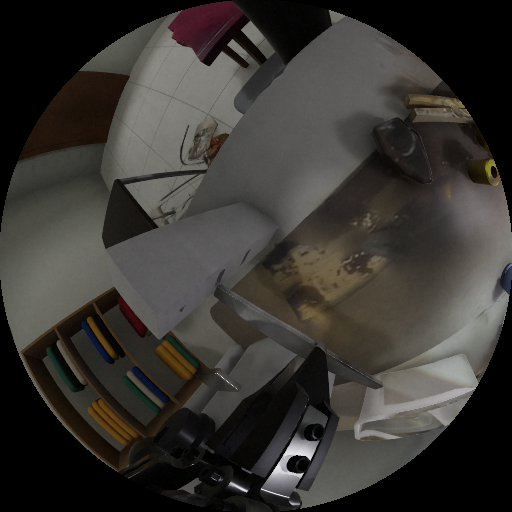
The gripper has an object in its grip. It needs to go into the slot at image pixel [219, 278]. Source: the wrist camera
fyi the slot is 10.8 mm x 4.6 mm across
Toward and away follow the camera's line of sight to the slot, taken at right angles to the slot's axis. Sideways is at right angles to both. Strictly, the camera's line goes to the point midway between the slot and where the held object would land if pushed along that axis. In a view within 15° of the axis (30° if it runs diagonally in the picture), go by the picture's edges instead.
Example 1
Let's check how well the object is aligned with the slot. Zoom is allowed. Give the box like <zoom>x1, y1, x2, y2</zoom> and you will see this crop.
<zoom>170, 240, 270, 340</zoom>
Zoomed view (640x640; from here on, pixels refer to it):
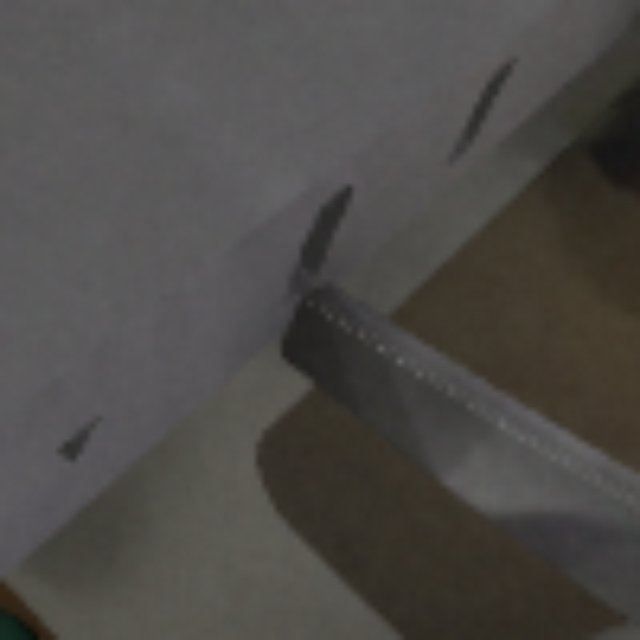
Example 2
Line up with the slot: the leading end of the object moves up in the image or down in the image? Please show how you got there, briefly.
Leading end at (298, 314), slot at (317, 245)
Gap along the axis ≈ 0.0 mm
Pushed straight in, it lands at (299, 314)
Its miss has a component of 65.6 px down in the image
Scale that way ≈ 13.88 px/mm
Offset = 65.6 / 13.88 = 4.7 mm
Answer: up
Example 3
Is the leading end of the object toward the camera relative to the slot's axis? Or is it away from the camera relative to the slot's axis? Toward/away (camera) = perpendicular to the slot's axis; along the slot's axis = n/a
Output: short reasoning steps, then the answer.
Leading end at (298, 314), slot at (317, 245)
Gap along the axis ≈ 0.0 mm
Pushed straight in, it lands at (299, 314)
Its miss has a component of 28.4 px away from the camera
Scale that way ≈ 3.27 px/mm
Offset = 28.4 / 3.27 = 8.7 mm
Answer: away
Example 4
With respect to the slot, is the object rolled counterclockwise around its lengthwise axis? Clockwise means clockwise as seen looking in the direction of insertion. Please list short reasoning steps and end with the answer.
Across its leading end, its midline runs from (285, 346) to (313, 281)
Matched to the slot, that would run from (290, 342) to (308, 285)
So it's rolled about 11° clockwise
Answer: no
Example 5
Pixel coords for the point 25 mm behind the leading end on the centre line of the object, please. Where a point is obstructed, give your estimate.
(575, 510)
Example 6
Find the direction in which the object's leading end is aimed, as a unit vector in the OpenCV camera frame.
[-0.82, -0.53, 0.21]
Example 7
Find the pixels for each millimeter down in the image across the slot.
14.6
